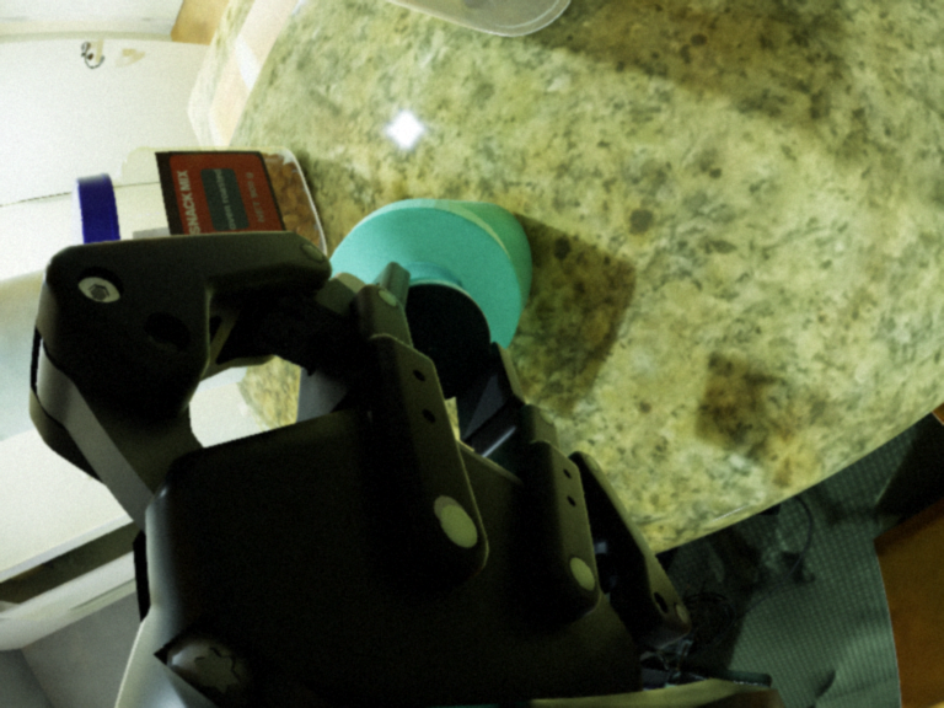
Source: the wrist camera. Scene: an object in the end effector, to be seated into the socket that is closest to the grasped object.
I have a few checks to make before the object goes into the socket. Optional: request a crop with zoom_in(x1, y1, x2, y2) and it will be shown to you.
zoom_in(280, 130, 550, 400)
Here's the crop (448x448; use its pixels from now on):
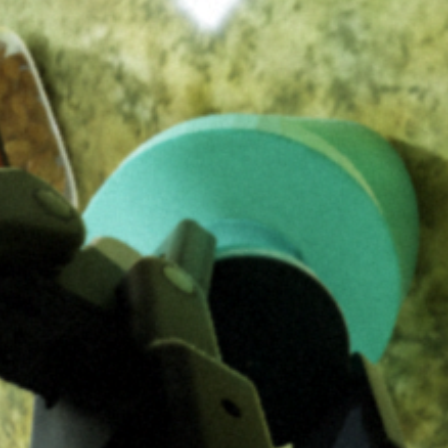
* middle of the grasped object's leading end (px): [241, 339]
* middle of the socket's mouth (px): [232, 296]
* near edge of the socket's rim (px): [241, 219]
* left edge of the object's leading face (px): [144, 332]
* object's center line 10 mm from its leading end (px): [246, 355]
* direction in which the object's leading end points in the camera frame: [-0.20, -0.35, 0.92]
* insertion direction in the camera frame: [-0.05, -0.50, 0.86]
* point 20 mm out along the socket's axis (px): [227, 332]
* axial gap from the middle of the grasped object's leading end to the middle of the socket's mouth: 35 mm
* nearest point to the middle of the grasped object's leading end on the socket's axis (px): [222, 364]
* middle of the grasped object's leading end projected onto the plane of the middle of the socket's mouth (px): [247, 275]
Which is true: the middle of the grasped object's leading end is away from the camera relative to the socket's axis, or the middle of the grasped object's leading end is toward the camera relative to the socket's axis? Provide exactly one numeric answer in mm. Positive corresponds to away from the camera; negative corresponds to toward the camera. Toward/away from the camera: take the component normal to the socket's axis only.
-6
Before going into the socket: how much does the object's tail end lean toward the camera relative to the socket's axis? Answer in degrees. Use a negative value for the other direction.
11
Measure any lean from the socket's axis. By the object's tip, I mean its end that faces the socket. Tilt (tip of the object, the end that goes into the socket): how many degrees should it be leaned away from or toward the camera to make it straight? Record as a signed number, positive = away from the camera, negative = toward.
-11°
